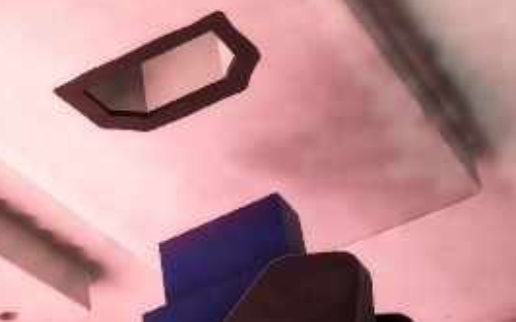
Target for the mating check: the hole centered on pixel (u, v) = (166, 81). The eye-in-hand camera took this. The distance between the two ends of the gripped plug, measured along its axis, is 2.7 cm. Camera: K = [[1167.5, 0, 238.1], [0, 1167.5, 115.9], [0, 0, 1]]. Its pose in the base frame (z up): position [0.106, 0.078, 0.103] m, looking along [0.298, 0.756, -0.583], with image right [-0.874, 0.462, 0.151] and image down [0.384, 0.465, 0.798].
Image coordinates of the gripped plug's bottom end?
[232, 232]

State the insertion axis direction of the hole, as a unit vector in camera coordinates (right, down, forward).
[-0.15, -0.80, 0.58]

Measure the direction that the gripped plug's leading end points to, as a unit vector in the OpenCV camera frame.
[-0.13, -0.75, 0.65]

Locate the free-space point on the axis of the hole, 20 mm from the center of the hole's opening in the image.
[186, 219]

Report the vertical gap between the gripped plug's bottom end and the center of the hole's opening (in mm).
15.6 mm

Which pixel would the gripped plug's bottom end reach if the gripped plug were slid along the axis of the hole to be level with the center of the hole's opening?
[214, 132]

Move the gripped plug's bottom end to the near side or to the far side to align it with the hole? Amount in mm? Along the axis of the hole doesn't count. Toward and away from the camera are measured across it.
Near side, 12.3 mm

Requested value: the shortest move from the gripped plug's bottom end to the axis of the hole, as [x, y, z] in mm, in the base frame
[-0.4, -13.3, 0.0]

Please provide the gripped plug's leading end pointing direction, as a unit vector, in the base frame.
[0.02, 0.08, -1.00]

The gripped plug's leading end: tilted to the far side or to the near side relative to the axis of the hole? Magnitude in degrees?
Far side, 5°

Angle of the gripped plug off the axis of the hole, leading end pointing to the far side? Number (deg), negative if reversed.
5

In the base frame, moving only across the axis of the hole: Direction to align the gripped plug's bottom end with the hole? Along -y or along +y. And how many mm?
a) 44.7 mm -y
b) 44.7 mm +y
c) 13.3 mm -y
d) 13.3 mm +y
c
